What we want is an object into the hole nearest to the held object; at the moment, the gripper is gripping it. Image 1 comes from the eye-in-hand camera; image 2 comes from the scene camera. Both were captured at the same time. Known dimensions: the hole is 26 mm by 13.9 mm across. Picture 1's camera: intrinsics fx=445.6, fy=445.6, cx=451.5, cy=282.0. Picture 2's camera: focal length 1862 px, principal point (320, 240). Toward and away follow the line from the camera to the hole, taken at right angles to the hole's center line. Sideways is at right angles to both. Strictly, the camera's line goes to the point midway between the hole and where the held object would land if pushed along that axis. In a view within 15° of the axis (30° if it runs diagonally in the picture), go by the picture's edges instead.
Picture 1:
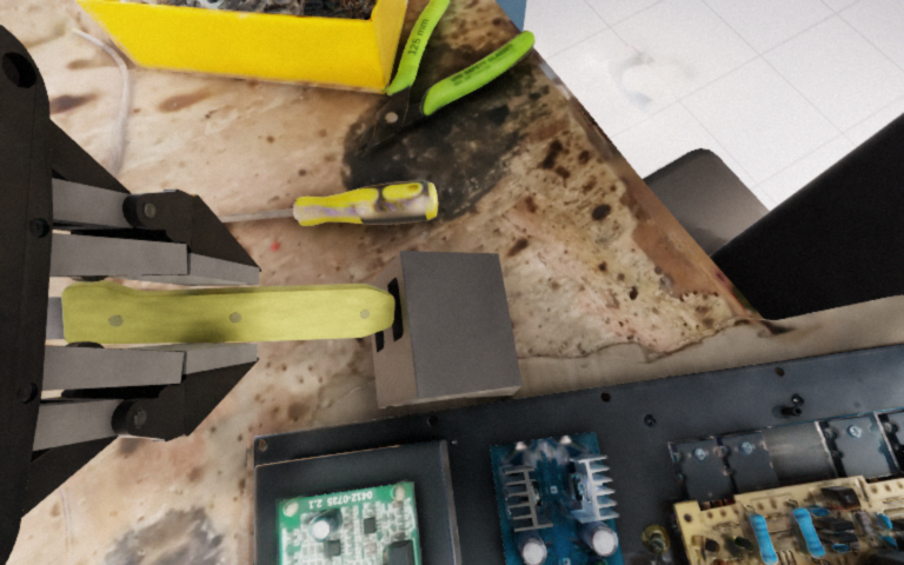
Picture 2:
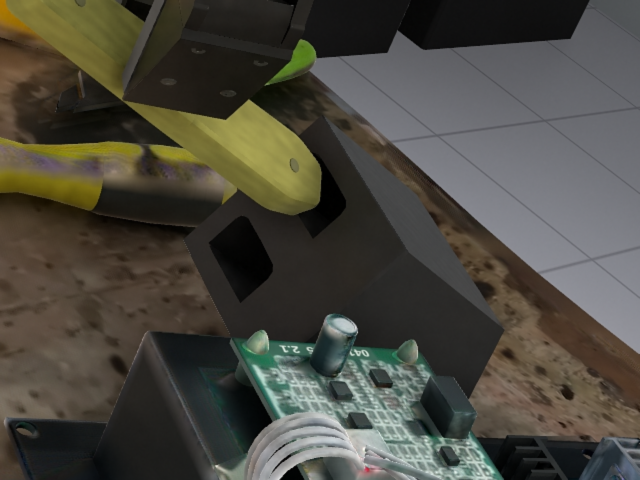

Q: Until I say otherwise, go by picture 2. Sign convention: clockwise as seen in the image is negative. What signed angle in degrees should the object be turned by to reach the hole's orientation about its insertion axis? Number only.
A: 29

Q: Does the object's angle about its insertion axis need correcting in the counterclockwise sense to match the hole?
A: Yes.

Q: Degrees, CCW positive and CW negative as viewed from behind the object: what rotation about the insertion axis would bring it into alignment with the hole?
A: 29°

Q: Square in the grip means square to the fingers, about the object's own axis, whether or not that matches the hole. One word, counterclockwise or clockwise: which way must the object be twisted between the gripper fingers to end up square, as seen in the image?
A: counterclockwise

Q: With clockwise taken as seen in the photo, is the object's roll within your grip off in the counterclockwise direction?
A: No
